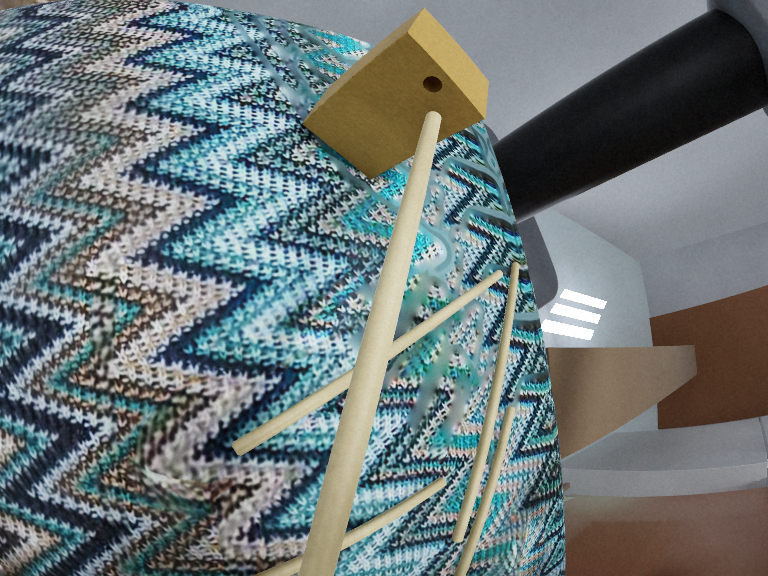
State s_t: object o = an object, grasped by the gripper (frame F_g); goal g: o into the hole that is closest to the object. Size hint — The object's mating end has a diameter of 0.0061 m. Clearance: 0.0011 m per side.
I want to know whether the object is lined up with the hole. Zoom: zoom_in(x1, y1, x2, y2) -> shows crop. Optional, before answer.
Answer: zoom_in(380, 60, 500, 180)
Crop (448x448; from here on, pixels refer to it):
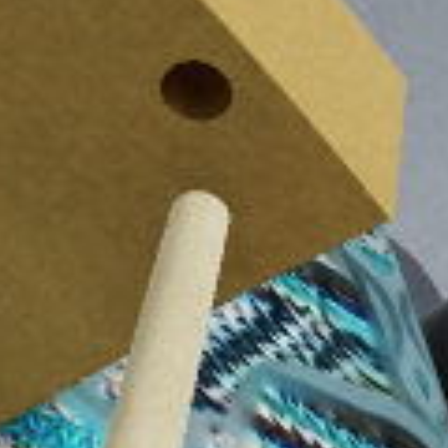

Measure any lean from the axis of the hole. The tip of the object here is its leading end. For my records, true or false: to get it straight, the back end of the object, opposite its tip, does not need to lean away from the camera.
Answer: False

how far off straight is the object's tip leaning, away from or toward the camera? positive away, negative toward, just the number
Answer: +3°
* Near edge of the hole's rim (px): (205, 62)
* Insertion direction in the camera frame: [0.26, -0.87, 0.43]
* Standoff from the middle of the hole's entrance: 24 mm

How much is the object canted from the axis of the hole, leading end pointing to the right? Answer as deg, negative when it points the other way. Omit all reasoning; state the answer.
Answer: -1

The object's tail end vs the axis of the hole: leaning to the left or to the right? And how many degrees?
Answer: 1 degree right
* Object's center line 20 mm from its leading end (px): (173, 320)
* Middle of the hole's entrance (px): (196, 91)
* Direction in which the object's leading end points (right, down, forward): [0.23, -0.85, 0.47]
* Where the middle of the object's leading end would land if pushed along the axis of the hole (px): (233, 102)
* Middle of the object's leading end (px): (201, 211)
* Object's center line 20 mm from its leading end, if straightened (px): (166, 327)
